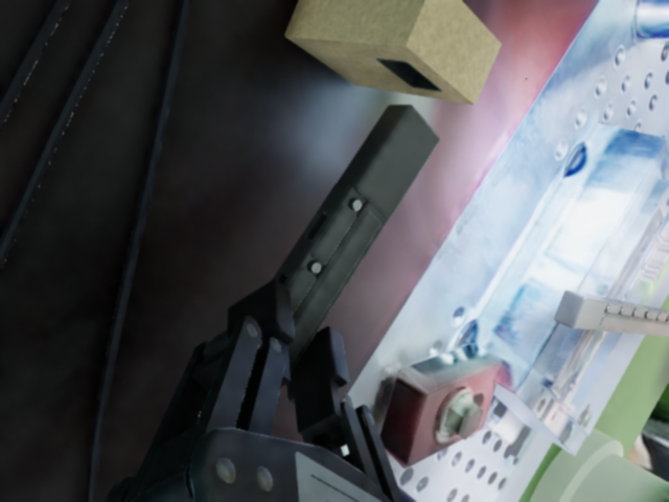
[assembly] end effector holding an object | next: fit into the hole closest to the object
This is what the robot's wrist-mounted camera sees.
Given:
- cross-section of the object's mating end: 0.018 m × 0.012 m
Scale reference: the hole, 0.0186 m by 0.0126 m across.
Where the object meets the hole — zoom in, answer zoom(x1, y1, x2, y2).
zoom(240, 0, 540, 300)
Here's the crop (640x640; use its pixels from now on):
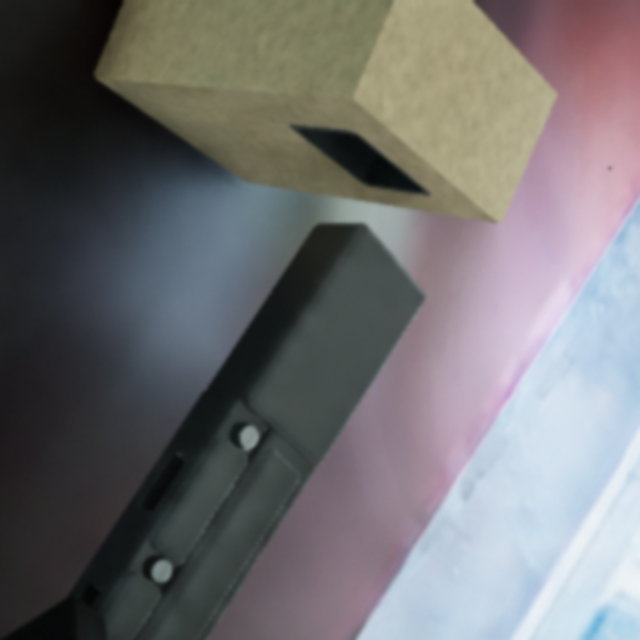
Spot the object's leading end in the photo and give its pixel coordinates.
[374, 257]
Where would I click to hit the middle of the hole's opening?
[361, 160]
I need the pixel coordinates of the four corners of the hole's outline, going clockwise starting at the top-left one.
[293, 127], [355, 134], [426, 192], [365, 183]
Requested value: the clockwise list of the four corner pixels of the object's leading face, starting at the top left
[315, 219], [366, 218], [432, 296], [381, 292]
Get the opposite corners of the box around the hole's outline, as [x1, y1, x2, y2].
[293, 127, 426, 192]
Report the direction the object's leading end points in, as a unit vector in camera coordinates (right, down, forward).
[0.54, -0.83, 0.14]
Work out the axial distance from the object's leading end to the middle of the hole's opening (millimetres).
11.4 mm
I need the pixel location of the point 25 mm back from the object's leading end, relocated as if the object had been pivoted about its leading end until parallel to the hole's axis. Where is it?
[309, 407]
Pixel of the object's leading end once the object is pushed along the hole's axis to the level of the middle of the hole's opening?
[403, 188]
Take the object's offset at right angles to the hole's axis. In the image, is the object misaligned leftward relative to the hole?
No
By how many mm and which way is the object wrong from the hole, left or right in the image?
7.6 mm right
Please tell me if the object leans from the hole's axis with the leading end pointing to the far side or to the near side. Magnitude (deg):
Far side, 12°
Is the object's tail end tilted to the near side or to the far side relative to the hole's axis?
Near side
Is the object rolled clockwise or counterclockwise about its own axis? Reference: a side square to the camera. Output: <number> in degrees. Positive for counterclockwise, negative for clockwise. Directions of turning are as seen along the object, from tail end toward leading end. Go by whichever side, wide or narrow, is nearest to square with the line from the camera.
-34
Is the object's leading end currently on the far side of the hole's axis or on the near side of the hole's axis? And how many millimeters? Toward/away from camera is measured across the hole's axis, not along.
Far side, 4.9 mm
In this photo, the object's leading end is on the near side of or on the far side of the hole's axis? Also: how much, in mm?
Far side, 4.9 mm
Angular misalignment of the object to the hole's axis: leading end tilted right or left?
Right
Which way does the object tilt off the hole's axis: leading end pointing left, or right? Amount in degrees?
Right, 10°
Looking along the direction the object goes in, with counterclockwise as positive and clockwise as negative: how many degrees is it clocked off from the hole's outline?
10°
